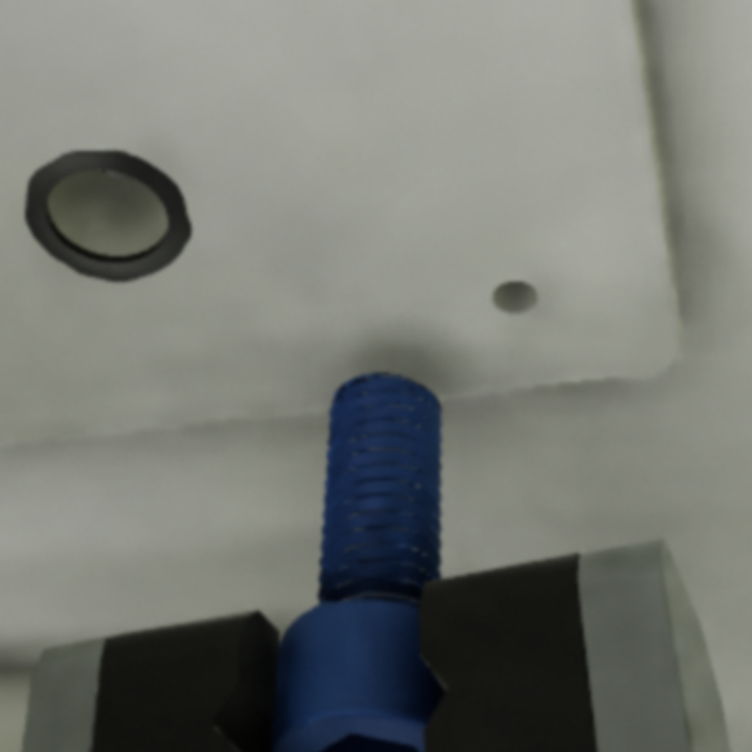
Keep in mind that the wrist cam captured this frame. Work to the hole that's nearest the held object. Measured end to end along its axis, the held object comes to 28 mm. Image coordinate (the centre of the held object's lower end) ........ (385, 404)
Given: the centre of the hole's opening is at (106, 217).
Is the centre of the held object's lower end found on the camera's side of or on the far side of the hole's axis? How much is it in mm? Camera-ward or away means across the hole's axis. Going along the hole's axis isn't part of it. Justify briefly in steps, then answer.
Leading end at (385, 404), hole at (106, 217)
Gap along the axis ≈ 6.9 mm
Pushed straight in, it lands at (389, 337)
Its miss has a component of 76.9 px away from the camera
Scale that way ≈ 9.54 px/mm
Offset = 76.9 / 9.54 = 8.1 mm
So: far side, 8.1 mm
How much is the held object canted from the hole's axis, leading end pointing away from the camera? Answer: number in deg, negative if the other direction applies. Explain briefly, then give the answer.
Leading end at (385, 404)
20 mm back along its center line: (377, 647)
If it were straight, that would be at (373, 636)
The difference has a component of 11.1 px away from the camera
At about 8.99 px/mm, that's 11.1 / 8.99 = 1.2 mm
Its tail end leans asin(1.2 / 20) = 3° that way, so its leading end points towards the camera
So: -3
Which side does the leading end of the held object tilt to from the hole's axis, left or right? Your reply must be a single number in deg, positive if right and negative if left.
-1
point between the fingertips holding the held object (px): (373, 616)
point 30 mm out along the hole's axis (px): (21, 548)
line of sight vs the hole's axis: 43 deg
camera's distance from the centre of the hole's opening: 11.7 cm
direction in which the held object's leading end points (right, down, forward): [0.10, -0.70, 0.70]
